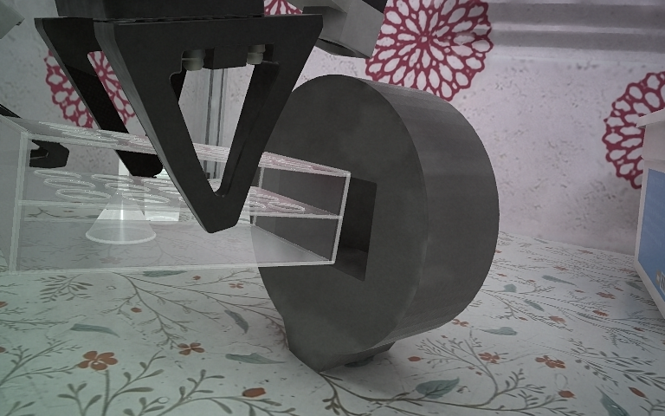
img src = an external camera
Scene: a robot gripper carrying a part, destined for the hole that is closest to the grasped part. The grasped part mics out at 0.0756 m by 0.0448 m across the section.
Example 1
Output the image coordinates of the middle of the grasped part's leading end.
(297, 202)
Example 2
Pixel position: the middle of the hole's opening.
(318, 214)
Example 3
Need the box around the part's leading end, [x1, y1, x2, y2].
[254, 151, 351, 264]
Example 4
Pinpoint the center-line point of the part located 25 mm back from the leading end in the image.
(256, 199)
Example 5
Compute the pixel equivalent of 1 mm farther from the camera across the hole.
1.2
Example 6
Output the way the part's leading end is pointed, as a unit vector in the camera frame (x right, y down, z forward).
[0.76, 0.05, 0.65]
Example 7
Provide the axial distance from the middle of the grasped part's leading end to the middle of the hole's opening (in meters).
0.005
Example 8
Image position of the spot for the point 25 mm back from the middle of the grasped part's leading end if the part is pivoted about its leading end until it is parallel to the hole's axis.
(256, 204)
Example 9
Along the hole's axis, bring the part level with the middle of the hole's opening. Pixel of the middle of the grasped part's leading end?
(304, 202)
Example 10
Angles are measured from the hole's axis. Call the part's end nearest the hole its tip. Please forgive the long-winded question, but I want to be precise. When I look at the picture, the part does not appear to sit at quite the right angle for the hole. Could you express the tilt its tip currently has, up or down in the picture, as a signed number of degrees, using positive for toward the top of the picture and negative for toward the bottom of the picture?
-5°
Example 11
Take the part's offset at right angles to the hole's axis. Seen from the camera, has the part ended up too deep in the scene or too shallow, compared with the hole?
Too deep
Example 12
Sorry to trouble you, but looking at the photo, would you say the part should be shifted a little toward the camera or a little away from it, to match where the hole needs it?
toward
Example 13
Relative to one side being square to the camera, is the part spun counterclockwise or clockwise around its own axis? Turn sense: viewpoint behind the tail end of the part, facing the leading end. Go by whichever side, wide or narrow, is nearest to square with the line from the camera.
Clockwise
